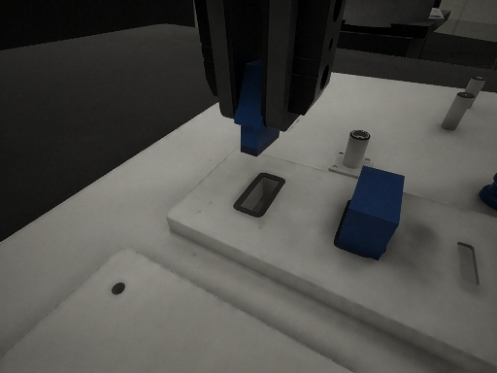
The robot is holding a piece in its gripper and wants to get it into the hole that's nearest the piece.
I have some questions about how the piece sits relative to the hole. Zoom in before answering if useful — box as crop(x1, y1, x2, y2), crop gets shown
crop(200, 90, 340, 230)
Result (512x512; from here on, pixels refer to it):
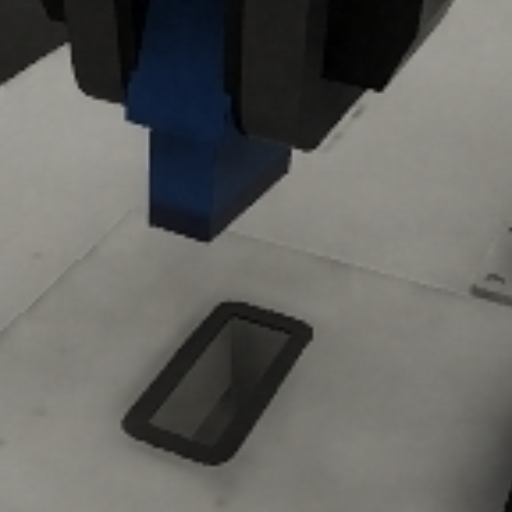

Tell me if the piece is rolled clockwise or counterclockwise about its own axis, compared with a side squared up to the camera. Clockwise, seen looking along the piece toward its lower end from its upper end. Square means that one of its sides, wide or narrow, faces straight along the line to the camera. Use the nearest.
clockwise

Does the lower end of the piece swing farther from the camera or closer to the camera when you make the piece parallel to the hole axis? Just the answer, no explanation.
farther

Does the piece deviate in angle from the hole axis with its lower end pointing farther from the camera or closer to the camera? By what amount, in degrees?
closer, 4 degrees

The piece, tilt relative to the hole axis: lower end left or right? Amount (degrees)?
left, 3 degrees

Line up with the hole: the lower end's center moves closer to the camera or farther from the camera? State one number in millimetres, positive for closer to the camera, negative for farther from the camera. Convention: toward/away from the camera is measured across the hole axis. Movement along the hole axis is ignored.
+8.2

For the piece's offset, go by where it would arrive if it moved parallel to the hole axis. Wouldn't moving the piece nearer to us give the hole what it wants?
Yes
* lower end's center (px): [222, 196]
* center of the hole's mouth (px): [222, 374]
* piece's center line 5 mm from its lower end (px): [225, 148]
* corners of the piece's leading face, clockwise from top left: [147, 224], [234, 156], [289, 171], [208, 244]
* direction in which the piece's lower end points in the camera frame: [-0.04, 0.80, 0.60]
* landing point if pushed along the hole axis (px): [221, 324]
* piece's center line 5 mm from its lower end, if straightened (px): [223, 150]
